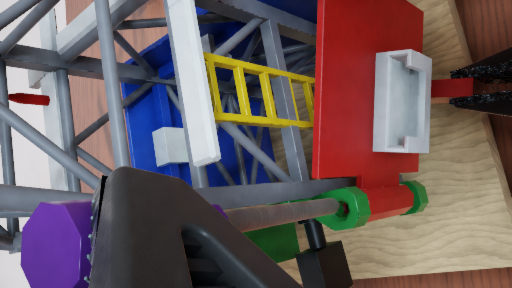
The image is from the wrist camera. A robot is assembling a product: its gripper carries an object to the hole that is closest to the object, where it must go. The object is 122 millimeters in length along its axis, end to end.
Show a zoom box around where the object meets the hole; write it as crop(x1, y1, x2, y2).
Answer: crop(270, 140, 370, 240)
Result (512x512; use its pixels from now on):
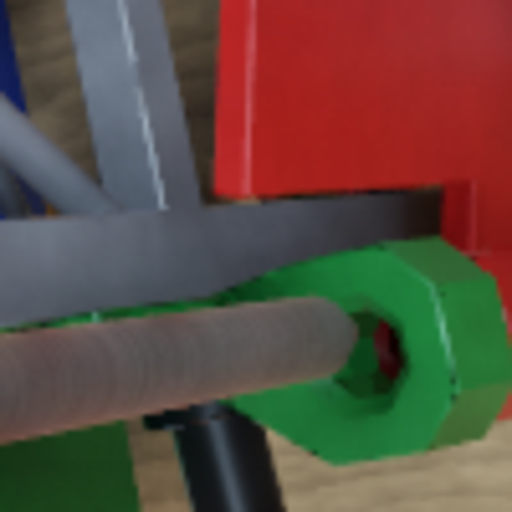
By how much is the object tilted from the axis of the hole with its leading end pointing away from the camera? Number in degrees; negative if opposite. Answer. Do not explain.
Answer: 10
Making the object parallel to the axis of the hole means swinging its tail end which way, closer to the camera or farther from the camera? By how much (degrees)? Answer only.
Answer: Farther, 10°
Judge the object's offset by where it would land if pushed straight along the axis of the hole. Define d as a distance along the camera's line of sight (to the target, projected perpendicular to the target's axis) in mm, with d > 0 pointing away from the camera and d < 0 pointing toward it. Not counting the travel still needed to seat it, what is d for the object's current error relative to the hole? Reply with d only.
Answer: -2
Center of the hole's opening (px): (354, 356)
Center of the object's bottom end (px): (344, 332)
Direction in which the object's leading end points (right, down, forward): [0.52, 0.05, 0.85]
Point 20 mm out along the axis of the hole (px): (208, 381)
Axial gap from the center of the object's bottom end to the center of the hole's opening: 4 mm
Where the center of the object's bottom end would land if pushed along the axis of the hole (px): (368, 328)
